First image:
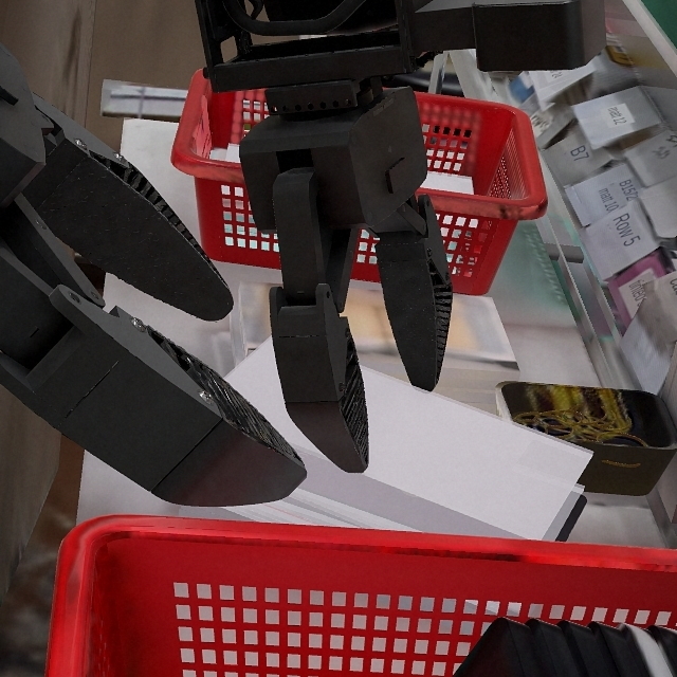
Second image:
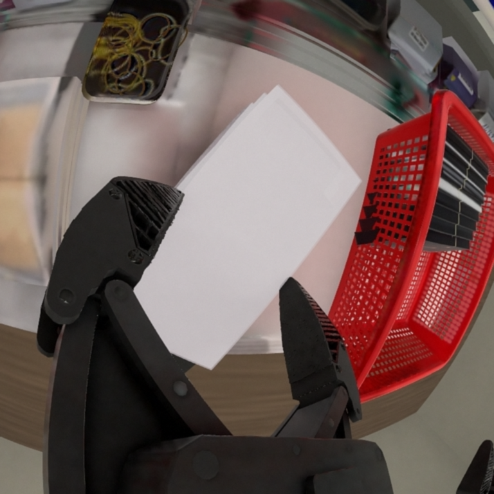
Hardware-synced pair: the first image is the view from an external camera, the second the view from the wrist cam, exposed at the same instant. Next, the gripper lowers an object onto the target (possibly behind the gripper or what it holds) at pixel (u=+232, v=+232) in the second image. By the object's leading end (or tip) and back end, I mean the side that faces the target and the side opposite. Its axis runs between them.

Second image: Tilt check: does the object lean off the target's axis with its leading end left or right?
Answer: Left
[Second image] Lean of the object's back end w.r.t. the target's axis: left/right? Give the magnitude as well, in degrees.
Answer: 2° right
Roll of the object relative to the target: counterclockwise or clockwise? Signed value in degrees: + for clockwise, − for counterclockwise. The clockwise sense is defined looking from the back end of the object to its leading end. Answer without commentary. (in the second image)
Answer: 1
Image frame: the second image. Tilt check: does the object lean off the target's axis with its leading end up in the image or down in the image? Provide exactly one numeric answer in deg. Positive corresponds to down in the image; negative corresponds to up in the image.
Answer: 1
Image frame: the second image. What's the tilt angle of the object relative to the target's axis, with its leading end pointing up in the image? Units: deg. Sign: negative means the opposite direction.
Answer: -1
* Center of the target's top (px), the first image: (389, 470)
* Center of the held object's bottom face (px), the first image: (395, 432)
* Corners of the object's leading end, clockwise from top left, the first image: (192, 408), (273, 336), (592, 455), (539, 543)
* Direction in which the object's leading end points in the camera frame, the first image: [-0.17, 0.86, 0.48]
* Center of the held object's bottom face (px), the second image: (239, 241)
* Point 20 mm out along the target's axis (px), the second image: (240, 240)
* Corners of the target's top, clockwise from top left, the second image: (264, 91), (346, 176), (209, 348), (110, 297)
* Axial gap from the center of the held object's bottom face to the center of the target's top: 21 mm
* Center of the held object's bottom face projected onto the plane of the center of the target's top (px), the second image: (231, 232)
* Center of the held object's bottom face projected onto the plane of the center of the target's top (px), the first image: (389, 469)
